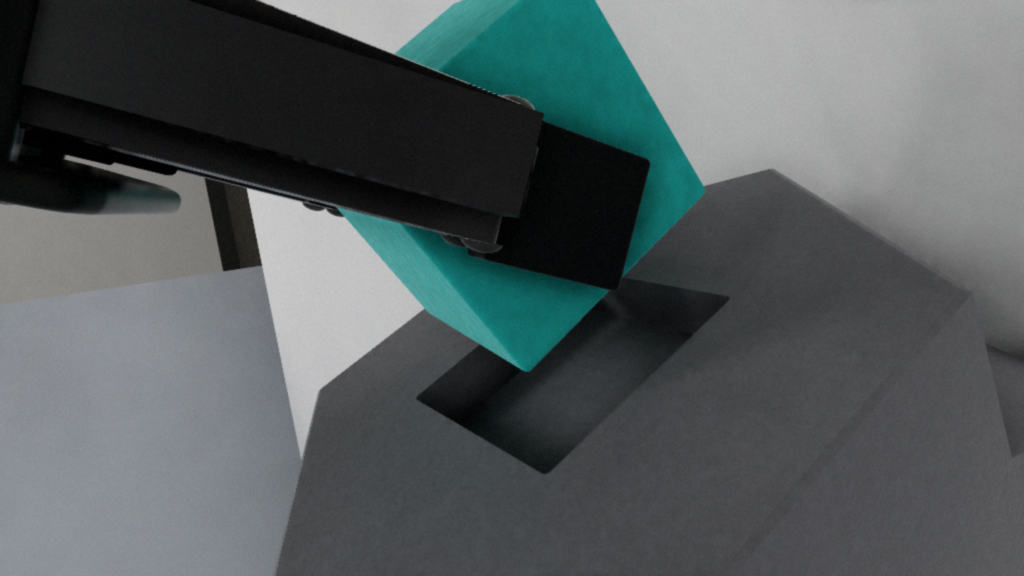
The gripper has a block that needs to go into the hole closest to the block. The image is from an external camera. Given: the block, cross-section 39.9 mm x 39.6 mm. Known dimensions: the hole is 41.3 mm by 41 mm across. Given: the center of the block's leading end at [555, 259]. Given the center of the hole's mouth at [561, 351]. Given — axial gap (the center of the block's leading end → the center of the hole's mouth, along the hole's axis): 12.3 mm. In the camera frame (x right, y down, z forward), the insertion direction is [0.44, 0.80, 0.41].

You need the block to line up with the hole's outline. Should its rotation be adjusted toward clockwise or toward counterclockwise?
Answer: It should be adjusted toward counterclockwise.

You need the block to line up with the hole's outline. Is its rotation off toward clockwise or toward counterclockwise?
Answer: It's off toward clockwise.

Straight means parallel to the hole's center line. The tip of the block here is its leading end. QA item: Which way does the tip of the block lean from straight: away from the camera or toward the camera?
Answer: The tip leans 3° away from the camera.

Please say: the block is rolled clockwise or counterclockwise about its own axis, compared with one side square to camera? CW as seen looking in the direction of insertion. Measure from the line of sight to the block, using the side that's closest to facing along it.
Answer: Counterclockwise

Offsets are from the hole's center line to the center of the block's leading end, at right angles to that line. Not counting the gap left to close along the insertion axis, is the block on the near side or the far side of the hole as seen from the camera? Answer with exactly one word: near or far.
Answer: far

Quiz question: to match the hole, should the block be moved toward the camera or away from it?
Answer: Toward it

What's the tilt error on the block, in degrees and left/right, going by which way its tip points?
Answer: 9° right

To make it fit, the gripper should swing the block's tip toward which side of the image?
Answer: Left

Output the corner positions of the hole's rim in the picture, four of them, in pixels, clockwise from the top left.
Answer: [414, 398], [571, 268], [732, 297], [545, 475]

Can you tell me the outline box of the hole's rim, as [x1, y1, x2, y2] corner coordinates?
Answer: [414, 268, 732, 475]

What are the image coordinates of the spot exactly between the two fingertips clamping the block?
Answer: [521, 209]

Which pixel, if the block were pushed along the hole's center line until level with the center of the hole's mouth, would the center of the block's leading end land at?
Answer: [583, 316]
